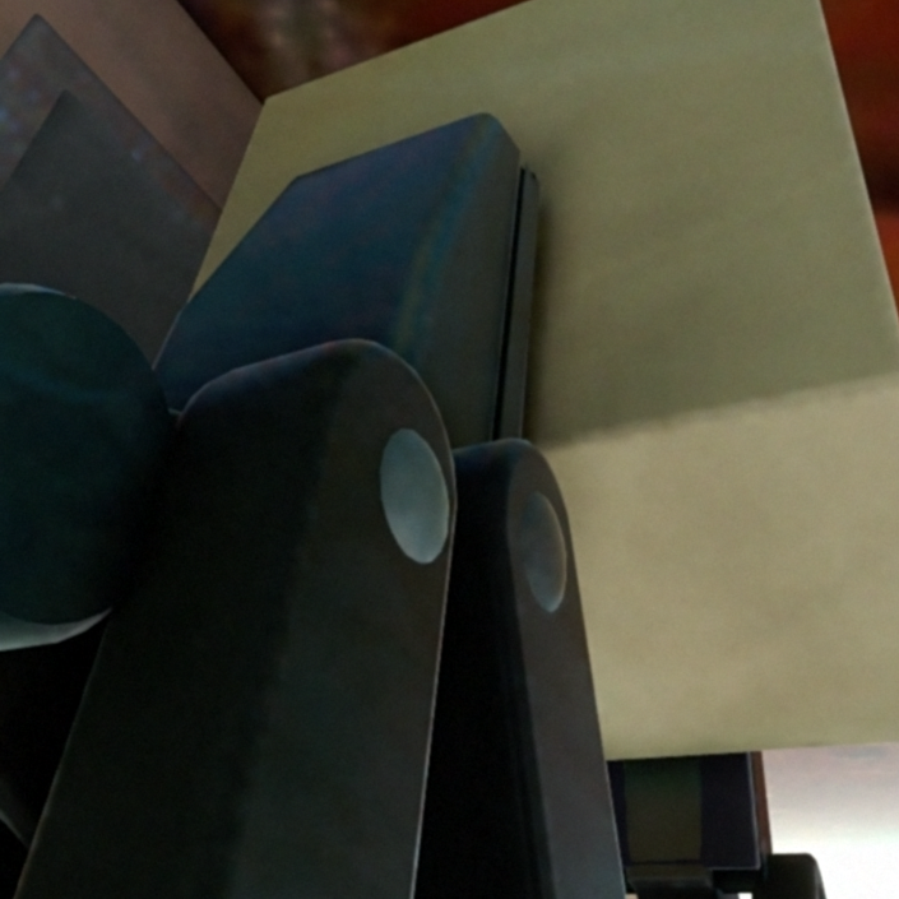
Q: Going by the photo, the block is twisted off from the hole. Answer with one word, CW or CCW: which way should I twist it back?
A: CW
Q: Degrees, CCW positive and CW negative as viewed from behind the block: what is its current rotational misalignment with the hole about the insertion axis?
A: 3°
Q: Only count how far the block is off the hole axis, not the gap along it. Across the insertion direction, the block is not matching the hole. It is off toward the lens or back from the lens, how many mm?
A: Back from the lens, 14 mm.
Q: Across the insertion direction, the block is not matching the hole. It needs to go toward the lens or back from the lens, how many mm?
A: Toward the lens, 14 mm.
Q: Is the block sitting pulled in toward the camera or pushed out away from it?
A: Pushed out away from the camera, 14 mm.
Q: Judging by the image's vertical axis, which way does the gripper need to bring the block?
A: Up
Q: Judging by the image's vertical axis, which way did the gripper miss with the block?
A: Down
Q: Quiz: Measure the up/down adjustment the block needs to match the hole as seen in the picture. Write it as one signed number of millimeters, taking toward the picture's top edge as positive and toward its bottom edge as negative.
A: +7 mm
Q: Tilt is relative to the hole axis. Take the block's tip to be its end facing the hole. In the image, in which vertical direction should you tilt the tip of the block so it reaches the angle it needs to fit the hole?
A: Down
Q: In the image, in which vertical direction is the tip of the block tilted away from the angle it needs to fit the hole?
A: Up
